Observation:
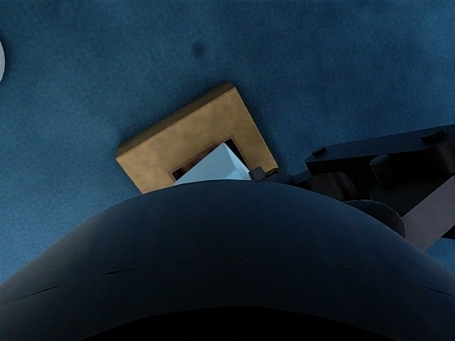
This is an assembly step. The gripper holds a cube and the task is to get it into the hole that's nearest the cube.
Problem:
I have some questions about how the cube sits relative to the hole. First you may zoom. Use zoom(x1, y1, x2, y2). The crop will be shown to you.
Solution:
zoom(180, 110, 330, 260)
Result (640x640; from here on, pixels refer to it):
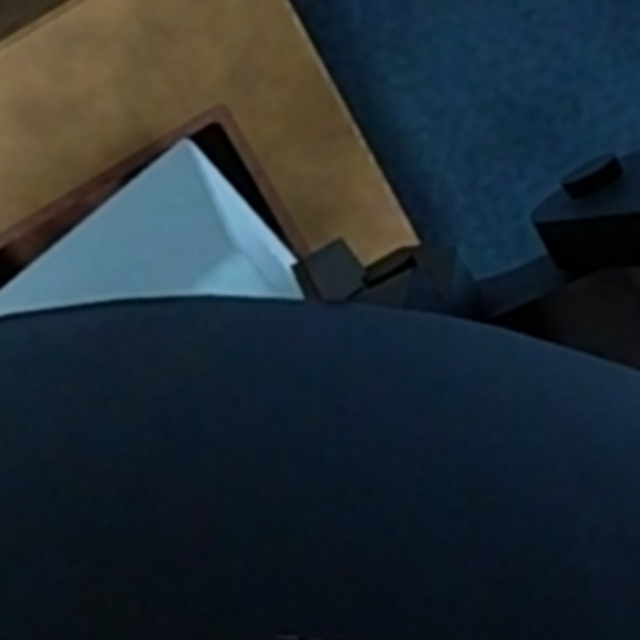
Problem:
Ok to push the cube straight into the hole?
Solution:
No. Twist the cube 10° clockwise, as seen from its rear end. Then guide it straight in.
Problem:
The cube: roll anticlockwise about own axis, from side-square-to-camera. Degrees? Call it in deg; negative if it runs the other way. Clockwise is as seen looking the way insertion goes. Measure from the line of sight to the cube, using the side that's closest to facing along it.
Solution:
23
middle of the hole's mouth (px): [161, 305]
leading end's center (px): [165, 317]
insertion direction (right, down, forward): [-0.18, -0.39, 0.90]
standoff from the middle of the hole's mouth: 4 mm
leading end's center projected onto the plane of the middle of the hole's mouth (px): [160, 305]
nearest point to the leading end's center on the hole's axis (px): [166, 318]
